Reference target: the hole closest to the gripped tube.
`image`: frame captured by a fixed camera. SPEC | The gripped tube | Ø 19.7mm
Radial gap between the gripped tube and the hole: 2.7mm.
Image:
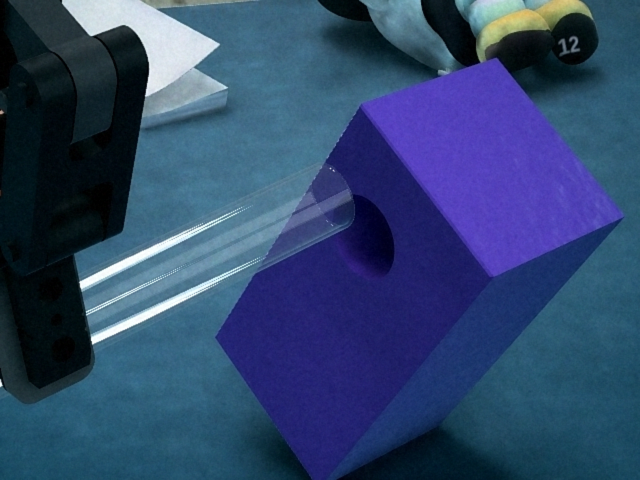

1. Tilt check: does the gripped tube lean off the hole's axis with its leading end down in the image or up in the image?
Up
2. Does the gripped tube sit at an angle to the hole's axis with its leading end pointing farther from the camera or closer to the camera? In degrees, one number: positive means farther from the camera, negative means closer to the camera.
-7
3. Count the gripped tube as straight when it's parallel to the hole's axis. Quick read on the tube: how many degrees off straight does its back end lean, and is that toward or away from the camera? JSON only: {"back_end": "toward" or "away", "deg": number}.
{"back_end": "away", "deg": 7}
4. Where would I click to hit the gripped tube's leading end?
(332,195)
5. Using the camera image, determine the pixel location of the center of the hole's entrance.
(362,237)
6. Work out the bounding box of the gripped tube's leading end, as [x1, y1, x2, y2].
[309, 161, 355, 228]
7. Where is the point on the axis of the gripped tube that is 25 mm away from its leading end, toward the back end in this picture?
(260,229)
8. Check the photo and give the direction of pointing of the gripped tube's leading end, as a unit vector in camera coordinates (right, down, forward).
[0.77, -0.38, 0.51]
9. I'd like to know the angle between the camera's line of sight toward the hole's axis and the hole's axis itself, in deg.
51
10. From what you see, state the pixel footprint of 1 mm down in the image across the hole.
3.6
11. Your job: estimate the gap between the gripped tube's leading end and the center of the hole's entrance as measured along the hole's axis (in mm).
7.1
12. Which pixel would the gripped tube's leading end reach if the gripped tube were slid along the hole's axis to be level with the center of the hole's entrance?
(351,187)
